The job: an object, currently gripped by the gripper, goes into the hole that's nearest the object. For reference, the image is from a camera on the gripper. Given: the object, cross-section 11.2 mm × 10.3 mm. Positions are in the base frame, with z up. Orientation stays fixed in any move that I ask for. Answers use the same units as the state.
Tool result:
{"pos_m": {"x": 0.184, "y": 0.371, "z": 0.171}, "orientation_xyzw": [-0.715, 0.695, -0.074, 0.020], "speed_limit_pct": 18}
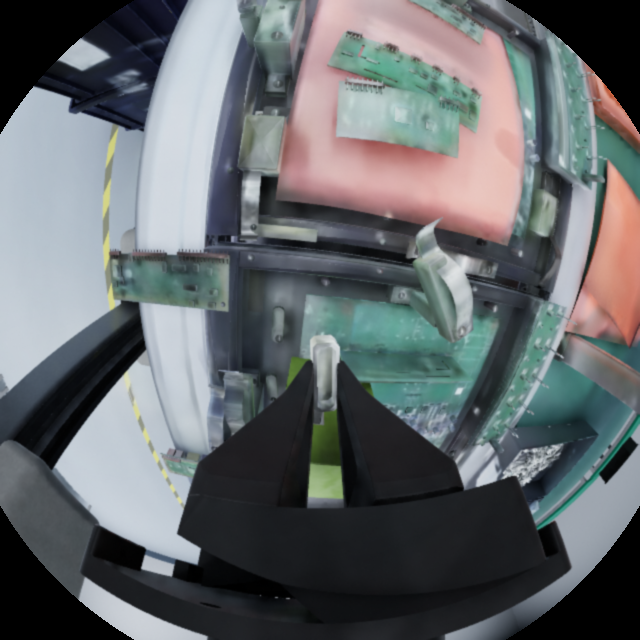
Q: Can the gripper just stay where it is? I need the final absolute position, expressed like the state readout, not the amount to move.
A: {"x": 0.184, "y": 0.371, "z": 0.171}
